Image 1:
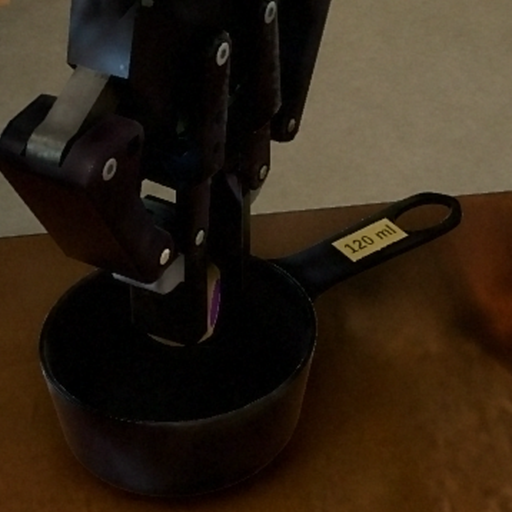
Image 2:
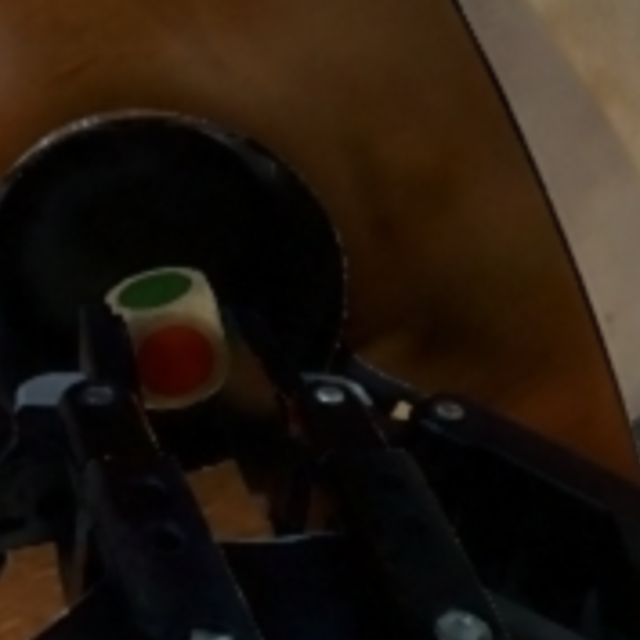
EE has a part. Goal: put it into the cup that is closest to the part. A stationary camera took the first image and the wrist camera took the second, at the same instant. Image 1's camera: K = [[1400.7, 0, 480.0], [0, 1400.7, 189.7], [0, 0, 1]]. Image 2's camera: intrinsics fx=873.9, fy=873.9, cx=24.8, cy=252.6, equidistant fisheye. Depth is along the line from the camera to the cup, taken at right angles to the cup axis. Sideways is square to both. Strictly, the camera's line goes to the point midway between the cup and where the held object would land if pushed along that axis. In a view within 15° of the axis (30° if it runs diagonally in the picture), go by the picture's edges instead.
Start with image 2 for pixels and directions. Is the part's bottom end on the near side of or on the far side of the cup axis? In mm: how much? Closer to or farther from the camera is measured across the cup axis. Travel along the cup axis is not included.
far side, 0.4 mm

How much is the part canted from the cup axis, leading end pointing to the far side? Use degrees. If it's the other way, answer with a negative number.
-1

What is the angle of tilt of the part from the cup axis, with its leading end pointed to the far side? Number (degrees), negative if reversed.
-1

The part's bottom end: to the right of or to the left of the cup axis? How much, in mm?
right, 0.1 mm
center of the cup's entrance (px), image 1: [179, 328]
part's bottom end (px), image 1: [181, 324]
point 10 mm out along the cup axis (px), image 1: [178, 304]
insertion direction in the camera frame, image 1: [-0.10, 0.80, 0.59]
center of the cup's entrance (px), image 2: [156, 310]
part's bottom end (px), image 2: [158, 315]
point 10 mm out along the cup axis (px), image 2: [163, 329]
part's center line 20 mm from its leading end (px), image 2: [173, 358]
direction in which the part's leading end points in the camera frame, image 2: [0.01, -0.34, 0.94]
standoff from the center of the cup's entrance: 1.8 mm
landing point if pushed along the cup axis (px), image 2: [157, 311]
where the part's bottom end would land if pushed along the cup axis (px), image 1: [181, 328]
